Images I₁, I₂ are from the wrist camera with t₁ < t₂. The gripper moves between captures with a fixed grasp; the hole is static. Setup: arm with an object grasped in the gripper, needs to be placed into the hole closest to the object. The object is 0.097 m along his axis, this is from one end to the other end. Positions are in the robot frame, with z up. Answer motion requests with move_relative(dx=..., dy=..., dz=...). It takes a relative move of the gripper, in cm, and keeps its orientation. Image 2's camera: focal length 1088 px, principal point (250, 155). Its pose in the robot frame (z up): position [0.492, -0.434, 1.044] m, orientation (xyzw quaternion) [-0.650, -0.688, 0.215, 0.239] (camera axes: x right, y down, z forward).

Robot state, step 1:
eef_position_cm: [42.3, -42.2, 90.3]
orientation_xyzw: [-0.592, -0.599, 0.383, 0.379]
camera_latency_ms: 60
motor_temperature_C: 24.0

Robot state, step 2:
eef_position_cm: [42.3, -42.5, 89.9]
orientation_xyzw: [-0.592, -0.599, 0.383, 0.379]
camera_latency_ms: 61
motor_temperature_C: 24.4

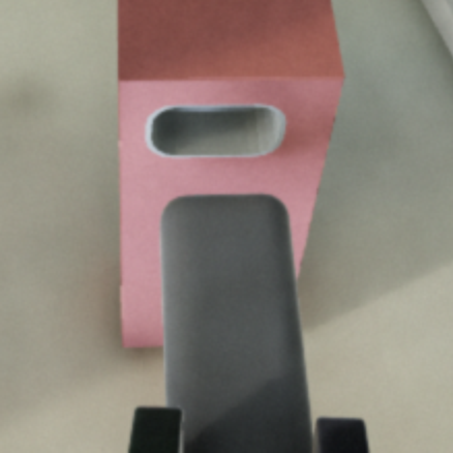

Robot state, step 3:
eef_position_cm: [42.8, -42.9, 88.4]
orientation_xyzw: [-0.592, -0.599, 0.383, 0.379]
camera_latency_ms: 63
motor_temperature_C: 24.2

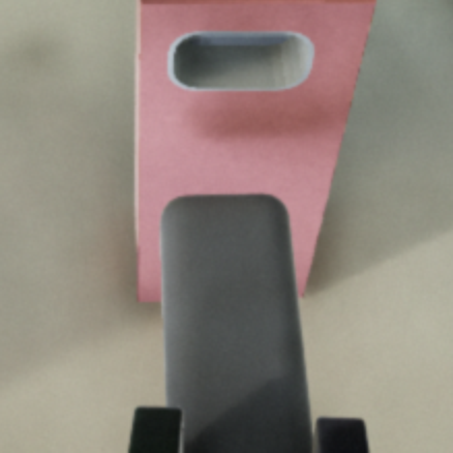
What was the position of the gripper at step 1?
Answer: [42.3, -42.2, 90.3]
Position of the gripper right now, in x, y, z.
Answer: [42.8, -42.9, 88.4]
